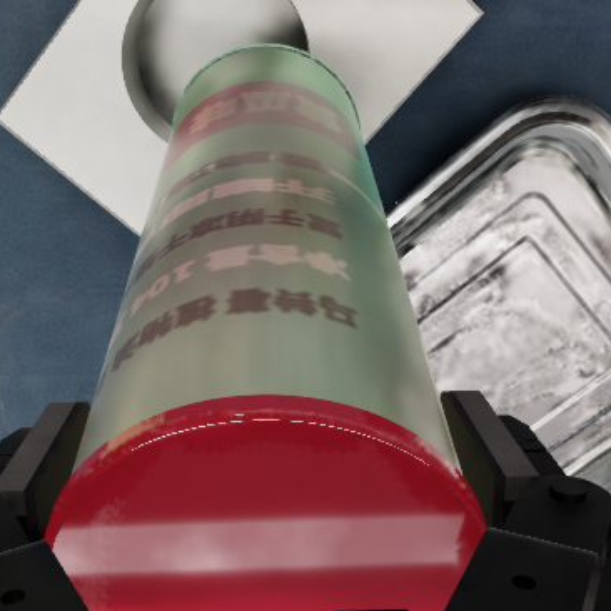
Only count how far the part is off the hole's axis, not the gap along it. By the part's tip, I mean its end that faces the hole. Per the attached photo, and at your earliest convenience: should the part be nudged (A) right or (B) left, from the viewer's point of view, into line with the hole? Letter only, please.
B
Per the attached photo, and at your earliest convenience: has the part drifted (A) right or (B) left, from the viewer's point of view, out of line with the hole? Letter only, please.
A
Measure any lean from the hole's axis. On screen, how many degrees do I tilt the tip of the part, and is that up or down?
12°, down
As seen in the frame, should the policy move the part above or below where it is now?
Above
